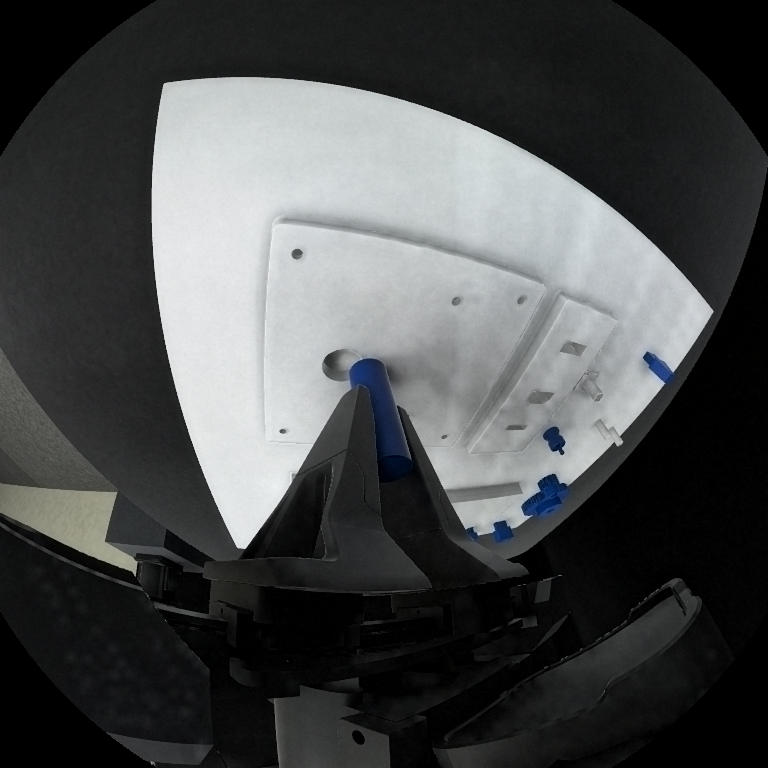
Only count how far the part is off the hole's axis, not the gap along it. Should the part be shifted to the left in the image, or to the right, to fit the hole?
It should be shifted to the left.
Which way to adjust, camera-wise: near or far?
Near.
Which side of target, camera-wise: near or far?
Far.
